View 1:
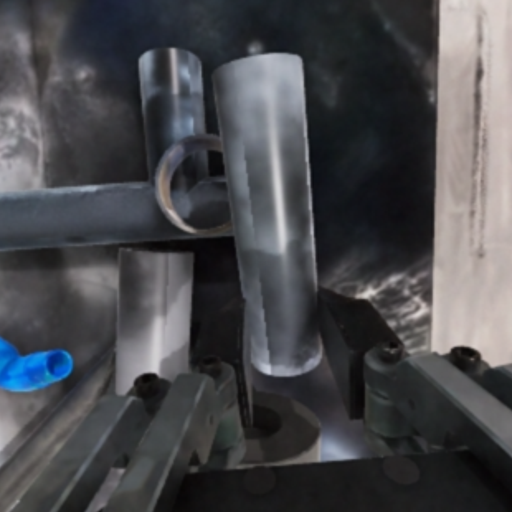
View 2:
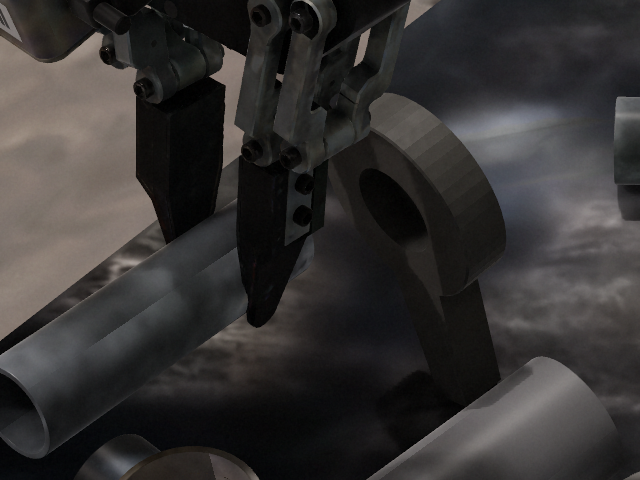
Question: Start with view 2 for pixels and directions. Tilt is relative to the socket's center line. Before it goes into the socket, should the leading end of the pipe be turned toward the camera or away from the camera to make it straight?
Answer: toward
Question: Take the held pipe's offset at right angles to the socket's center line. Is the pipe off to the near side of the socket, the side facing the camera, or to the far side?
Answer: far
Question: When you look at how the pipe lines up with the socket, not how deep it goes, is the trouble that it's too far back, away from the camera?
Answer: Yes
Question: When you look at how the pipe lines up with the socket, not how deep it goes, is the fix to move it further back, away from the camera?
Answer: No
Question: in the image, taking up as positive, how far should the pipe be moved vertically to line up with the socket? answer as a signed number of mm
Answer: -14.8 mm
